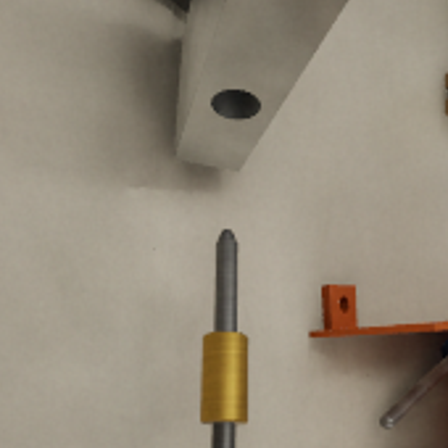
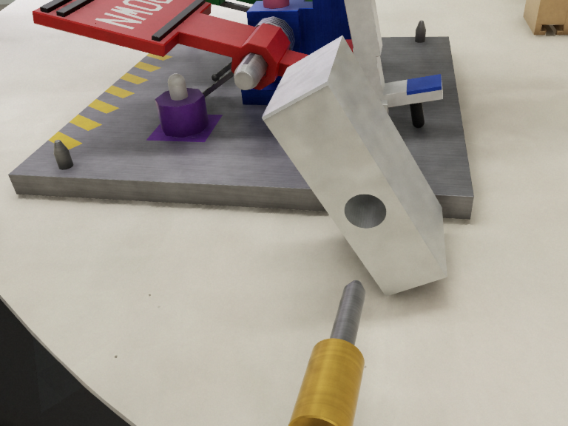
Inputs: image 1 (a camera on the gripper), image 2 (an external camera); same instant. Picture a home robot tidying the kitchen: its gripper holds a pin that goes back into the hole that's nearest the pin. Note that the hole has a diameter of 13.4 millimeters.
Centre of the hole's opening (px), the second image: (365, 211)
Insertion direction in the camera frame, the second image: [0.19, -0.58, 0.79]
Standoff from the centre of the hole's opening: 34.1 mm

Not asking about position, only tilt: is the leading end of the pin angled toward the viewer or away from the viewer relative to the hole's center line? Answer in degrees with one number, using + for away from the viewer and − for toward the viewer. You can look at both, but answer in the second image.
8
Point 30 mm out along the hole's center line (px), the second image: (357, 274)

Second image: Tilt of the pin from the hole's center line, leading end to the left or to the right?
Right

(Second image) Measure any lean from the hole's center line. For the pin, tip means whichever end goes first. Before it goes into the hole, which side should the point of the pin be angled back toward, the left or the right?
It should be angled back toward the left.
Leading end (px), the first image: (227, 231)
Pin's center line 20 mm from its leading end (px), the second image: (344, 331)
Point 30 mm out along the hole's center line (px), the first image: (227, 215)
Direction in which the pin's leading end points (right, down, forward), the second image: [0.26, -0.45, 0.85]
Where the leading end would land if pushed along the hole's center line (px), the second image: (365, 211)
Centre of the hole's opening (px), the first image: (235, 105)
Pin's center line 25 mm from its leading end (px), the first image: (225, 321)
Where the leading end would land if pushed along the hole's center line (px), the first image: (236, 105)
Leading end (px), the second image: (356, 284)

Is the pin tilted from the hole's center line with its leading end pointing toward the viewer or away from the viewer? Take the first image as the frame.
Away

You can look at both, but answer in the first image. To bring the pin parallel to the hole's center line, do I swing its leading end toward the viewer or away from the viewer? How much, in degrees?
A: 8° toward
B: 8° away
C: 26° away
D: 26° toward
A
